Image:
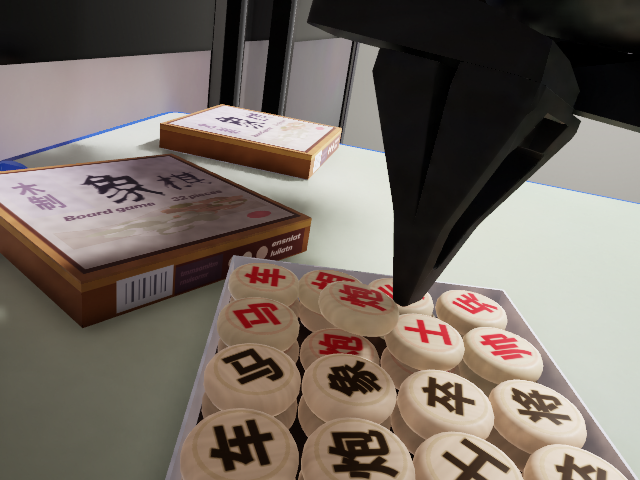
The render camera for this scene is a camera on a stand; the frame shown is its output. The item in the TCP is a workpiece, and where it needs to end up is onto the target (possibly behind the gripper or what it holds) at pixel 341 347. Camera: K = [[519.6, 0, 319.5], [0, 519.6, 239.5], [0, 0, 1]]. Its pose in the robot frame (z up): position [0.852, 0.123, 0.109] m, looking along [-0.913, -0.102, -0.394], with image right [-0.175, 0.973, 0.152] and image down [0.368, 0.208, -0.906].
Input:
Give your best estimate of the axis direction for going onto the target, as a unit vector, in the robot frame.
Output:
[0.00, 0.00, -1.00]
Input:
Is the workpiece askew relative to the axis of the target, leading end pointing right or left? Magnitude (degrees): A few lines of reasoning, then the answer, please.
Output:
Leading end at (355, 318)
10 mm back along its center line: (363, 291)
If it were straight, that would be at (361, 291)
The difference has a component of 2.3 px right
At about 3.12 px/mm, that's 2.3 / 3.12 = 0.7 mm
Its top leans asin(0.7 / 10) = 4° that way, so its leading end points left
So: left, 4°
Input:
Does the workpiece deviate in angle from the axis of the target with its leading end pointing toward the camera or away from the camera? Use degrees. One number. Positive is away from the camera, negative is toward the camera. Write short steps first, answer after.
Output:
If it were straight, the workpiece would be seen about 59° from end-on
It's seen about 63° from end-on
Its top leans 63 - 59 = 4° away from the camera, so its leading end points toward the camera
So: -4
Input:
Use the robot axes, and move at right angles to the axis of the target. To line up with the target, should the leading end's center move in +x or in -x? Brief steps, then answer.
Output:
Move right ≈ -2.6 mm, along [-0.01, 1.00, 0.00]
Move away from the camera ≈ -3.0 mm, along [-1.00, -0.01, 0.00]
x: -2.6 × -0.01 + -3.0 × -1.0 = 3.0 mm
So: +x
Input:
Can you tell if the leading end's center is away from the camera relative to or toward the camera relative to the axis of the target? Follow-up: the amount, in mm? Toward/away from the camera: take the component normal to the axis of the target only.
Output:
away, 3.0 mm
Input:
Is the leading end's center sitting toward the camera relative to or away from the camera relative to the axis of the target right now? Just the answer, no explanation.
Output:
away
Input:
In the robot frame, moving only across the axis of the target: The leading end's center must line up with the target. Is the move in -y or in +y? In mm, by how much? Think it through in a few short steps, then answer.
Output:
Move right ≈ -2.6 mm, along [-0.01, 1.00, 0.00]
Move away from the camera ≈ -3.0 mm, along [-1.00, -0.01, 0.00]
y: -2.6 × 1.0 + -3.0 × -0.01 = -2.6 mm
So: -y, 2.6 mm
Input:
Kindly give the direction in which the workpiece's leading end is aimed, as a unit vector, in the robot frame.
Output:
[0.07, -0.07, -1.00]
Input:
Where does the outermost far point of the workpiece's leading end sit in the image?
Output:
(358, 301)
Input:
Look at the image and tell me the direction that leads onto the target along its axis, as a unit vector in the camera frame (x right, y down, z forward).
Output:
[-0.15, 0.91, 0.39]
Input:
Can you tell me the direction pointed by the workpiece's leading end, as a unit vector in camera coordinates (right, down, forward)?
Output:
[-0.23, 0.91, 0.34]
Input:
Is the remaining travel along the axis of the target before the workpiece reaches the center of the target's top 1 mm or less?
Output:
no
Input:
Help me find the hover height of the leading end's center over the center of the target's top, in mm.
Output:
10.2 mm
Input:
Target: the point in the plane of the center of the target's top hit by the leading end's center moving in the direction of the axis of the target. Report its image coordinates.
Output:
(350, 343)
